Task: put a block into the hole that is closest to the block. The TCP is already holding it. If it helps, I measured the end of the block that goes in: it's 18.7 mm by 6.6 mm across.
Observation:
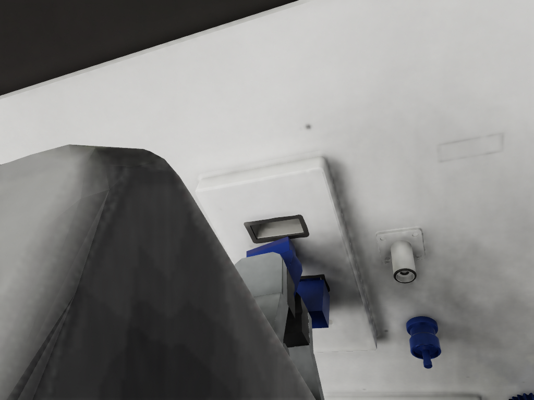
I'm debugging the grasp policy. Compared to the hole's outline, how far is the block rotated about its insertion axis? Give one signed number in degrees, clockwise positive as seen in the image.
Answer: -7°
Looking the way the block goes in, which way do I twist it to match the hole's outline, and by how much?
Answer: Clockwise, 7°
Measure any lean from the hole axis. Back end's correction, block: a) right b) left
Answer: b
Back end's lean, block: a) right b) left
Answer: a
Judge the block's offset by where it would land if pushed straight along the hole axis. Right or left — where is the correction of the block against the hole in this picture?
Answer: Right
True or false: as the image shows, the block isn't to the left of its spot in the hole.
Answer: False
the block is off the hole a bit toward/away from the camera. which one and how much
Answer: away, 8.5 mm
